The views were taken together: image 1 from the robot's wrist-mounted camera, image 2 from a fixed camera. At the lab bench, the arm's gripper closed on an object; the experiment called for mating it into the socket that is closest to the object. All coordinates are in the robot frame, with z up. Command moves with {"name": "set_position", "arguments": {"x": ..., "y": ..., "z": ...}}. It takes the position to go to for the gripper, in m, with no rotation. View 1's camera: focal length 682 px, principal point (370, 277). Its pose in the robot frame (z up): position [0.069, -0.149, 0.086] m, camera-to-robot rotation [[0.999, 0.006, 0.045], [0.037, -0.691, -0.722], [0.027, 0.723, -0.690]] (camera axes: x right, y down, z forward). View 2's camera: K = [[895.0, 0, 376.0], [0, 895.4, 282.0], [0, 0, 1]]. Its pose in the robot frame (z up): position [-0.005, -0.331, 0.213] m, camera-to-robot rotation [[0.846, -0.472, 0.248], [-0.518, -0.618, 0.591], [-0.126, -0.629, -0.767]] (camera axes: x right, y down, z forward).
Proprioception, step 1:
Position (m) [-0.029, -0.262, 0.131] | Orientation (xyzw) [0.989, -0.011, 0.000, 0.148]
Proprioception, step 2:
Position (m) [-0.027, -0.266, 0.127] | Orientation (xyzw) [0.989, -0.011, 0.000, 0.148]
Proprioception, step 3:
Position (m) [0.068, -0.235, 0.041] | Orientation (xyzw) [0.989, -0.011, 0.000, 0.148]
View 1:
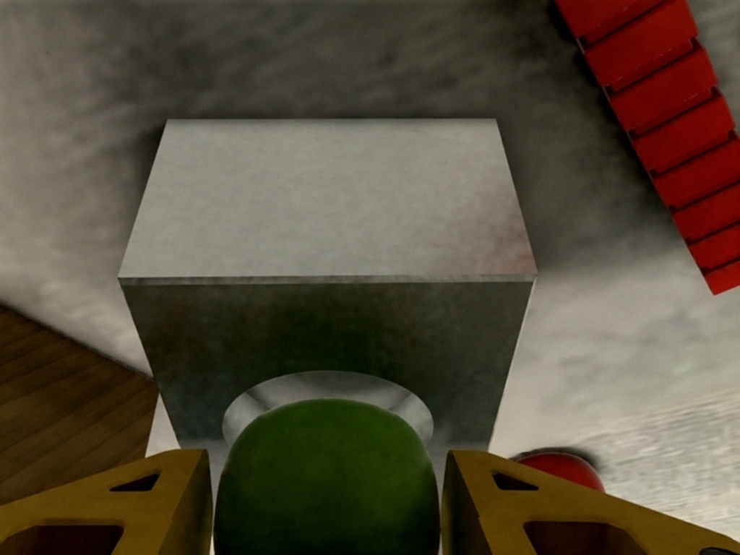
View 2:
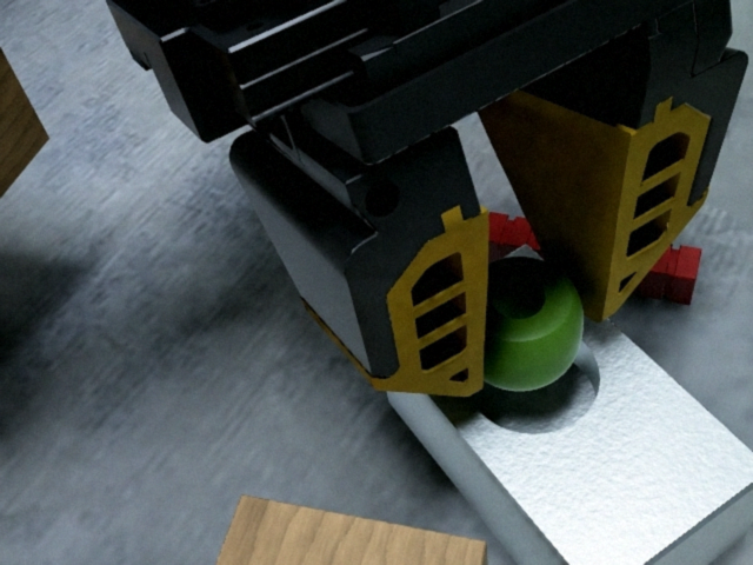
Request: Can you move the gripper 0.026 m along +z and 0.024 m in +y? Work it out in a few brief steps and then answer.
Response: Now at [0.068, -0.235, 0.041]
Move by [0.000, 0.024, 0.026]
x: 0.068 + 0.000 = 0.068
y: -0.235 + 0.024 = -0.211
z: 0.041 + 0.026 = 0.067
Answer: {"name": "set_position", "arguments": {"x": 0.068, "y": -0.211, "z": 0.067}}
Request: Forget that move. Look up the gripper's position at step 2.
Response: [-0.027, -0.266, 0.127]
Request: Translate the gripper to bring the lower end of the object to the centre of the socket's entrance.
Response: {"name": "set_position", "arguments": {"x": 0.068, "y": -0.240, "z": 0.036}}
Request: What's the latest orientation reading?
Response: [0.989, -0.011, 0.000, 0.148]
